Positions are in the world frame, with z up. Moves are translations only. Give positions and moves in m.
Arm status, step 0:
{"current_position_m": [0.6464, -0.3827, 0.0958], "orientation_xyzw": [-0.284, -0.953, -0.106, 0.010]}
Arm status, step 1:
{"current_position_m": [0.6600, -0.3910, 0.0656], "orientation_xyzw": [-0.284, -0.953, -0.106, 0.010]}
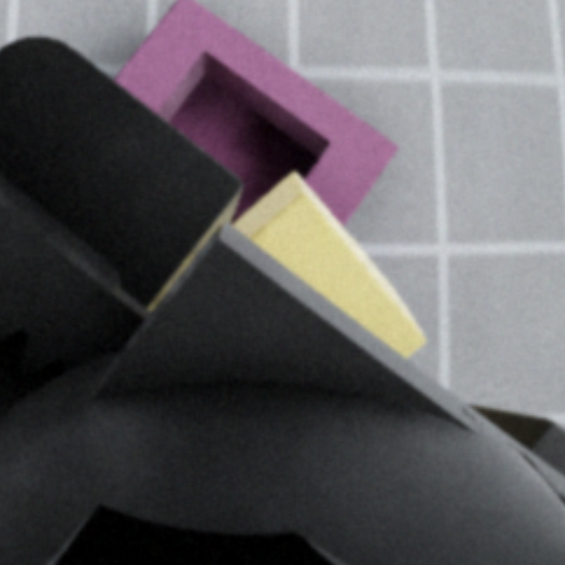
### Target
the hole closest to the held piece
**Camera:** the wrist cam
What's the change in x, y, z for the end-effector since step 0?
[0.0136, -0.0083, -0.0302]

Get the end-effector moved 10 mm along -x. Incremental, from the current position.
[-0.0100, 0.0000, 0.0000]
